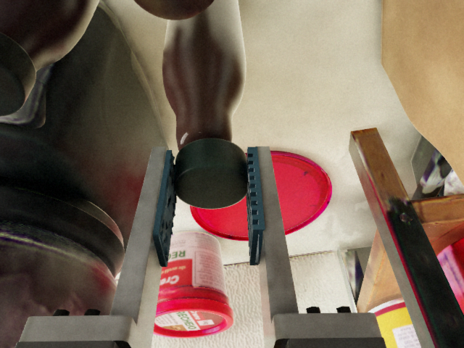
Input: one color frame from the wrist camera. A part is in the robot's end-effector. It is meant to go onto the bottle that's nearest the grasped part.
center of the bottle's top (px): (204, 150)
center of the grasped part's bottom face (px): (211, 162)
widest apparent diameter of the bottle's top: 45 px
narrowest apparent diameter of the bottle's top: 31 px
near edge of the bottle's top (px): (204, 133)
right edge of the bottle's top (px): (227, 150)
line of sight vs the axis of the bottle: 46°
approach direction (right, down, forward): [-0.05, -0.77, 0.64]
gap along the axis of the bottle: 10.6 mm
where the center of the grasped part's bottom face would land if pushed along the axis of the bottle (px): (211, 145)

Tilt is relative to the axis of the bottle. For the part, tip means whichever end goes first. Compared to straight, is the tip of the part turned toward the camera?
Yes

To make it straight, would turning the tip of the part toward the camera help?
No

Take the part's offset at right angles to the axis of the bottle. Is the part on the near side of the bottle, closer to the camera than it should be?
Yes
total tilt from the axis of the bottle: 2°
